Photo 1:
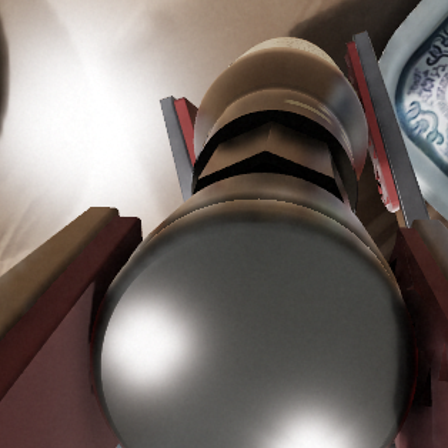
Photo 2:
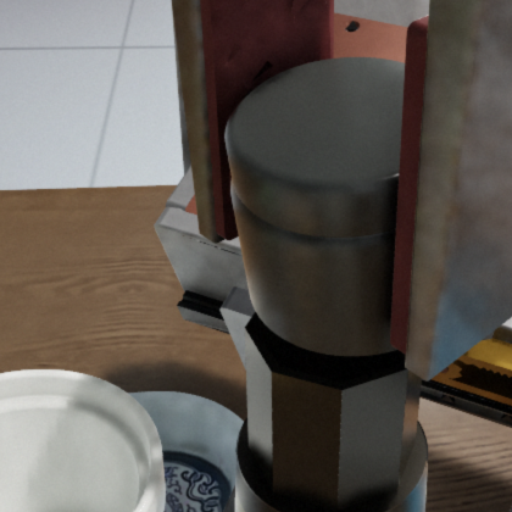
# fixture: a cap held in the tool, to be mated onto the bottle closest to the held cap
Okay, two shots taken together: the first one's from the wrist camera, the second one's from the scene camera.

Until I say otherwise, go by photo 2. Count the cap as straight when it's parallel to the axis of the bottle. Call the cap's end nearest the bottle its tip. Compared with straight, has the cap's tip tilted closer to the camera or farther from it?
Farther from the camera.
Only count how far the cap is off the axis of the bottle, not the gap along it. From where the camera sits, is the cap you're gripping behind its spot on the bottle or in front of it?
Behind
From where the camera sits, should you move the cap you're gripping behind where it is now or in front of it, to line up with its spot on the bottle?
In front
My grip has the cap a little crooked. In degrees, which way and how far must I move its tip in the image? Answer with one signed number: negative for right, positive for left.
6°
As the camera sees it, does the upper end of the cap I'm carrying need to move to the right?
Yes
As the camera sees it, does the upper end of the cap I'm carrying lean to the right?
No
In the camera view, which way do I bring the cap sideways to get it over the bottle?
To the left
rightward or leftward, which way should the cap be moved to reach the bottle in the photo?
leftward
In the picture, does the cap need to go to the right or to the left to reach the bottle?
It needs to go to the left.
